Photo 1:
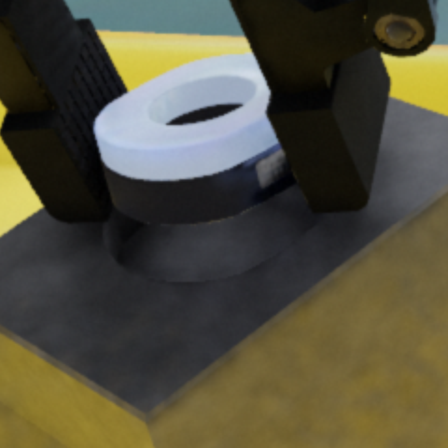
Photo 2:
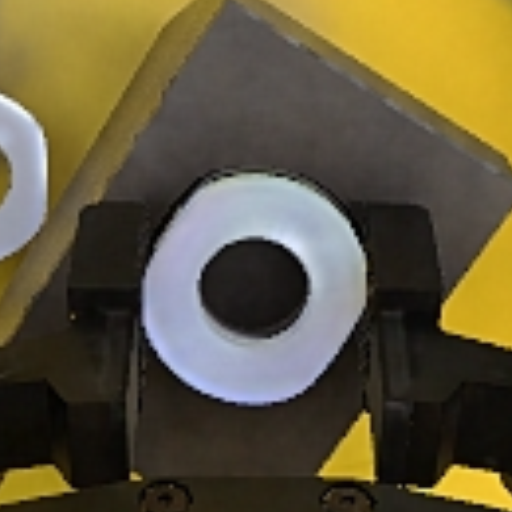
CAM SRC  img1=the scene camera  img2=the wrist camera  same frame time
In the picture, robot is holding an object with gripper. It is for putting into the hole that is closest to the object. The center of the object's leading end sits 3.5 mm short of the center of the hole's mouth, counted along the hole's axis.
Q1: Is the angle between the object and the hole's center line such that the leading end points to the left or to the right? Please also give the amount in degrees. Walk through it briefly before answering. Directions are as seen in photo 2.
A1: Leading end at (253, 275)
10 mm back along its center line: (254, 294)
If it were straight, that would be at (256, 305)
The difference has a component of 0.9 px to the left
At about 8.53 px/mm, that's 0.9 / 8.53 = 0.1 mm
Its tail end leans asin(0.1 / 10) = 1° that way, so its leading end points to the right
Answer: right, 1°

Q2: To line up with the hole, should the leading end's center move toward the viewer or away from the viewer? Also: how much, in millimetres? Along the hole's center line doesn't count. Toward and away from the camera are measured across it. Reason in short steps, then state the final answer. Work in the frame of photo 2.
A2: Photo 2: leading end at (253, 275), hole at (252, 281)
Photo 1: leading end at (218, 171), hole at (221, 204)
Let g be the gap along the axis, d the offset away from photo 2's camera, and s the offset to the right in photo 2
s ≈ 0.2 mm
In photo 2 it looks -0.7 mm out along the axis: 0.36 g + 0.93 d = -0.7
In photo 1 it looks 4.0 mm out along the axis: 0.83 g - 0.52 d - 0.18 s = 4.0
Solving: g = 3.5 mm, d = -2.1 mm
Answer: away, 2.1 mm

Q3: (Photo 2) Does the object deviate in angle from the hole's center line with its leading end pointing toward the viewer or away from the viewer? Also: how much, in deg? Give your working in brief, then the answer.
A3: Leading end at (253, 275)
10 mm back along its center line: (254, 294)
If it were straight, that would be at (256, 305)
The difference has a component of 11.1 px toward the viewer
At about 7.94 px/mm, that's 11.1 / 7.94 = 1.4 mm
Its tail end leans asin(1.4 / 10) = 8° that way, so its leading end points away from the viewer
Answer: away, 8°

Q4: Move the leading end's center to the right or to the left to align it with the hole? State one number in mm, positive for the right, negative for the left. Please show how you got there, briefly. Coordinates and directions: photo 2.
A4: Leading end at (253, 275), hole at (252, 281)
Gap along the axis ≈ 3.5 mm
Pushed straight in, it lands at (252, 265)
Its miss has a component of 1.7 px to the right
Scale that way ≈ 7.93 px/mm
Offset = 1.7 / 7.93 = 0.2 mm
Answer: -0.2

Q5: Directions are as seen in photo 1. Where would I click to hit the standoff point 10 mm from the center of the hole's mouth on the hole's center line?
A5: (201, 138)

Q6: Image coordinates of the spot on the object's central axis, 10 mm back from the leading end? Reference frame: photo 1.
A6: (201, 99)

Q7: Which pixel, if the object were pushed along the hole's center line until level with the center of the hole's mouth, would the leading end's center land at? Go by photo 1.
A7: (225, 194)
